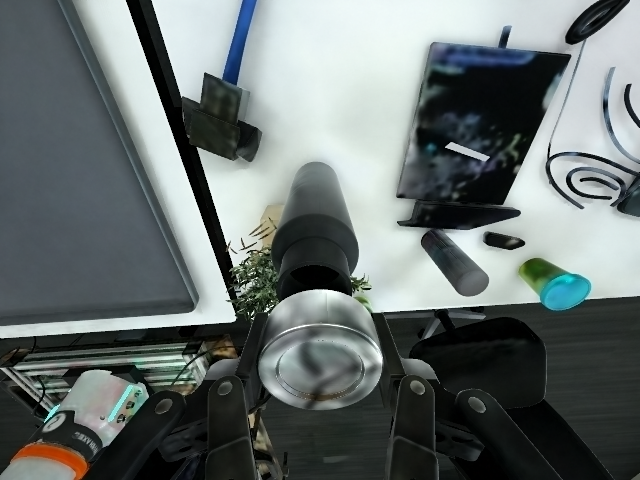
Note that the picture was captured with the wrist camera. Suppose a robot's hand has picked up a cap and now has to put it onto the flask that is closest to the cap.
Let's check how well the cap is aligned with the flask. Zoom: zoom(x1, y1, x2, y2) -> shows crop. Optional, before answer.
zoom(230, 250, 410, 430)
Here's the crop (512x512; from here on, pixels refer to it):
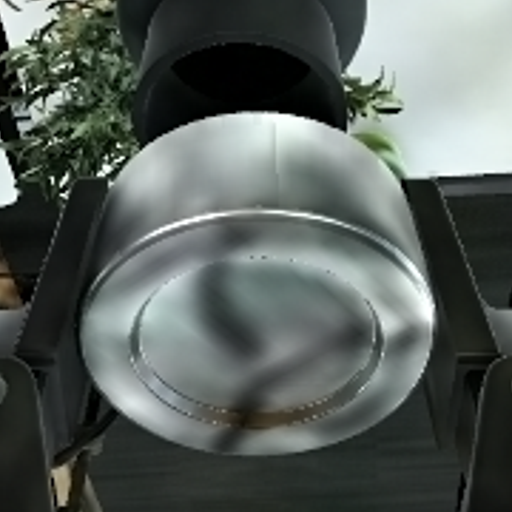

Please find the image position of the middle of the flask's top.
[240, 123]

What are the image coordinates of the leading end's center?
[255, 236]

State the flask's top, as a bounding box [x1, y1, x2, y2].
[131, 32, 349, 200]

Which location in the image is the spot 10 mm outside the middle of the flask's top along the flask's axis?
[239, 154]

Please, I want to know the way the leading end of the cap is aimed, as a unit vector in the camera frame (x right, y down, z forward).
[-0.01, -0.42, 0.91]

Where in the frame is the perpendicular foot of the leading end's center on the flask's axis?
[237, 235]

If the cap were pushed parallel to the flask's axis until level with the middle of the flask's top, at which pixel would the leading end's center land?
[254, 123]

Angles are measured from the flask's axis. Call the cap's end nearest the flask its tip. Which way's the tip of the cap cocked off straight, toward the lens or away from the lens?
Away

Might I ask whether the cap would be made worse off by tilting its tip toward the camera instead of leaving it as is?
No

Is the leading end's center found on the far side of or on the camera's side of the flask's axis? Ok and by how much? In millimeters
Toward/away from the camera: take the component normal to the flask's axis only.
0.1 mm to the far side

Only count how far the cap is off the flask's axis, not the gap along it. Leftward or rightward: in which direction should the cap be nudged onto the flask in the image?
Leftward

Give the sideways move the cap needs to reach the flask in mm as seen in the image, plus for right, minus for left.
-3.3 mm

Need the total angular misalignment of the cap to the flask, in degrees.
3
